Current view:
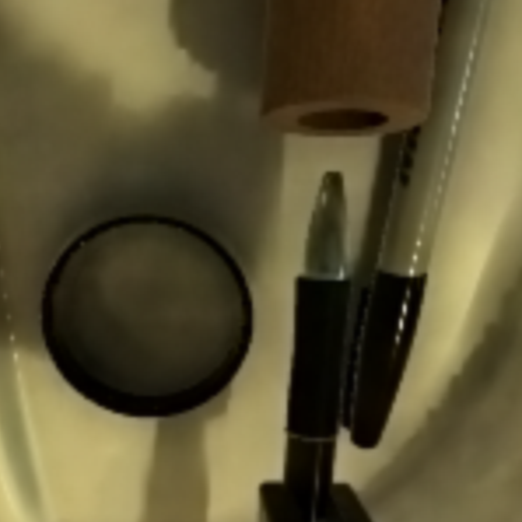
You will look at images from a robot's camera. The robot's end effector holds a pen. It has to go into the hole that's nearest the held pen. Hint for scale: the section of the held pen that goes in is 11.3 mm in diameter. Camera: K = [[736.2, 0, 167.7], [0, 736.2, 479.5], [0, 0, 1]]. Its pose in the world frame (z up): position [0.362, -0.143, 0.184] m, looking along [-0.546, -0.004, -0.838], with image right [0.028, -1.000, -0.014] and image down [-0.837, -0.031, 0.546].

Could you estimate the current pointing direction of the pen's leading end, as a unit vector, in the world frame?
[0.98, 0.03, -0.19]

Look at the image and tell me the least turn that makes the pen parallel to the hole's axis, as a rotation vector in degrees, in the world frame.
[-1, 8, -2]

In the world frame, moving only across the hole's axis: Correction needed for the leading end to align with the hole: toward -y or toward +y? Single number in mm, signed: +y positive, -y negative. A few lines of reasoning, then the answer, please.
Move to the right ≈ 0.9 mm, along [0.06, -0.98, 0.19]
Move away from the viewer ≈ 2.2 mm, along [-0.31, -0.20, -0.93]
y: 0.9 × -0.98 + 2.2 × -0.2 = -1.3 mm
Answer: -1.3

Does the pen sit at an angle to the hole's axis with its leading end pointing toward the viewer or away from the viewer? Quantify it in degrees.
Toward, 8°

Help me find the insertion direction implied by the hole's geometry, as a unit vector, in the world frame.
[0.95, 0.00, -0.32]

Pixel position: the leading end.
[333, 171]

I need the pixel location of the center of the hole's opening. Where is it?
[342, 120]

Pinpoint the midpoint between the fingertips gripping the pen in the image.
[300, 520]

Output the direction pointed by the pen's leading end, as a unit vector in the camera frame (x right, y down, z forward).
[0.00, -0.93, -0.37]

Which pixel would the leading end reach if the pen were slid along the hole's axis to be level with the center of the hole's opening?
[337, 117]
